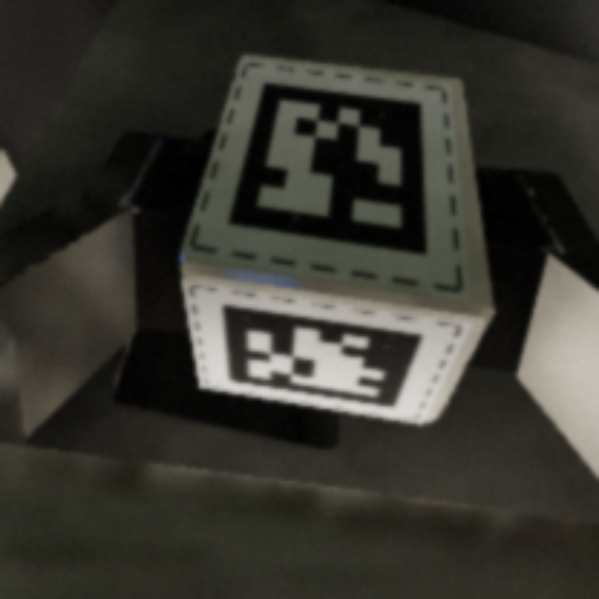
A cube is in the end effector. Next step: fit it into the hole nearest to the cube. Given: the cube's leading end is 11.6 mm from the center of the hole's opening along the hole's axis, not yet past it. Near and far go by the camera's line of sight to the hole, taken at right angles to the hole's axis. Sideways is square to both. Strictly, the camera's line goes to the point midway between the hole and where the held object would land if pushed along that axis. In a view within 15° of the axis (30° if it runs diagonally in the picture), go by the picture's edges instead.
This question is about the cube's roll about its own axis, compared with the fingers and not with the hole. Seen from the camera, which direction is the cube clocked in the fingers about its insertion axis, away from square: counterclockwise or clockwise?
clockwise
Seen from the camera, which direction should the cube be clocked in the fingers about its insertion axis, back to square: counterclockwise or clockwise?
counterclockwise
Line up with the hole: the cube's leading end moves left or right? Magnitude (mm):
8 mm left
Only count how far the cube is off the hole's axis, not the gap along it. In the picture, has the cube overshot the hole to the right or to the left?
It has overshot to the right.
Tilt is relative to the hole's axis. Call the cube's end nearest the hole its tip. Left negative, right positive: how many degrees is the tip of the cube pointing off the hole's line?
13°
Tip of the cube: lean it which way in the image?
Left
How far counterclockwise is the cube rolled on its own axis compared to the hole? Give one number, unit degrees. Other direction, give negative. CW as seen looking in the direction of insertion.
-1
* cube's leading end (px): (325, 285)
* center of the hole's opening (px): (246, 303)
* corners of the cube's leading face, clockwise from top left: (243, 181), (425, 205), (438, 429), (195, 389)
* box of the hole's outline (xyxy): [108, 187, 347, 453]
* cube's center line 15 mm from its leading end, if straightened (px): (360, 234)
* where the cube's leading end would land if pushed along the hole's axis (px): (303, 317)
